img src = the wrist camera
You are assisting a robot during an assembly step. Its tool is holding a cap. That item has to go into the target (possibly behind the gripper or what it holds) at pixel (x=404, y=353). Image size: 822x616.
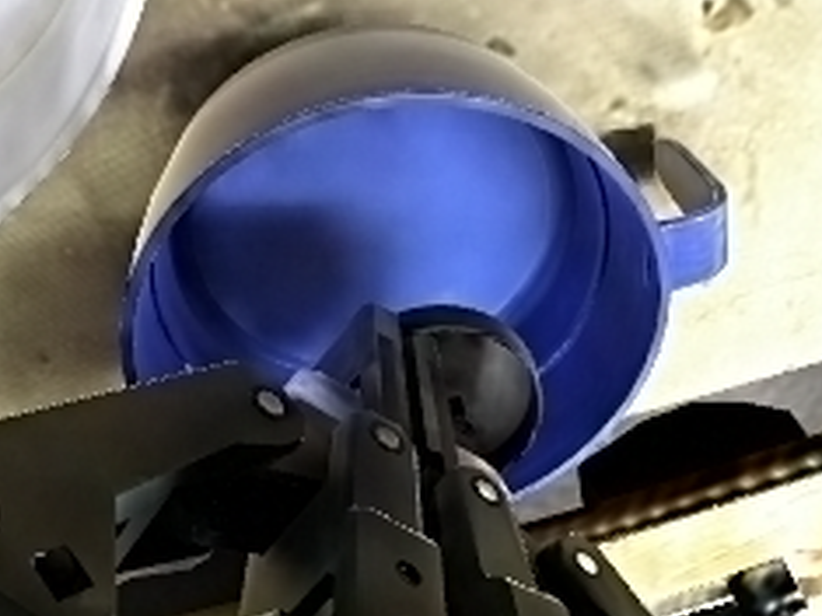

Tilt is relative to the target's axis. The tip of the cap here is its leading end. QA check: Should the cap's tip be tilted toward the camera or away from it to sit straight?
The tip should be tilted 7.4° toward the camera.

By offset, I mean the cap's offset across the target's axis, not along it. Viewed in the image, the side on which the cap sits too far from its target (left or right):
Right

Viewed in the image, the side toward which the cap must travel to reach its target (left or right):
Left

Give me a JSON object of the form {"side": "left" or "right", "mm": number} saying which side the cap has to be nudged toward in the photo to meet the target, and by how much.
{"side": "left", "mm": 4}

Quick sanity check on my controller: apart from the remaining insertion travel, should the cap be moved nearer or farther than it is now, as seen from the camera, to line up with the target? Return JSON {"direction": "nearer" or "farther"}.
{"direction": "nearer"}

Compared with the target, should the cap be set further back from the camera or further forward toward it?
Further forward

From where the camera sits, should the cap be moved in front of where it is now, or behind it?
in front

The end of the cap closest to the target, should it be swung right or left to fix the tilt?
It should be swung left.
